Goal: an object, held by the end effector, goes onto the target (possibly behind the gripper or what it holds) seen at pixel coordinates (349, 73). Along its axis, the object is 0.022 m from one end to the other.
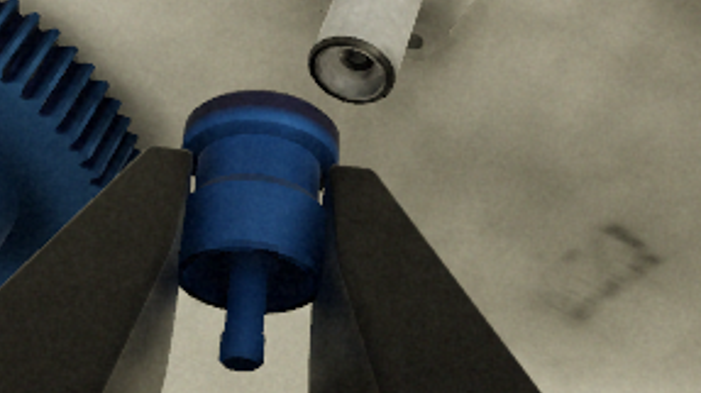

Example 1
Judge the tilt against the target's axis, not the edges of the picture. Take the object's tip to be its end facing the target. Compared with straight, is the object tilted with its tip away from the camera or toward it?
It's tilted with its tip toward the camera.
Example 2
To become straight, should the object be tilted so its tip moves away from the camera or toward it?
It should be tilted so its tip moves away from the camera.
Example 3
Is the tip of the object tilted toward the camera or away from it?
toward
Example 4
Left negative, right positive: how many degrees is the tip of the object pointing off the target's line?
-15°
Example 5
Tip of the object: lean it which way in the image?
Right
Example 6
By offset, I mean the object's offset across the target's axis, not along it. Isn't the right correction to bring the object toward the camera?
Yes
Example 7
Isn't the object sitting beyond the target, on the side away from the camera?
Yes
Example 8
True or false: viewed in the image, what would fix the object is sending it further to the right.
True
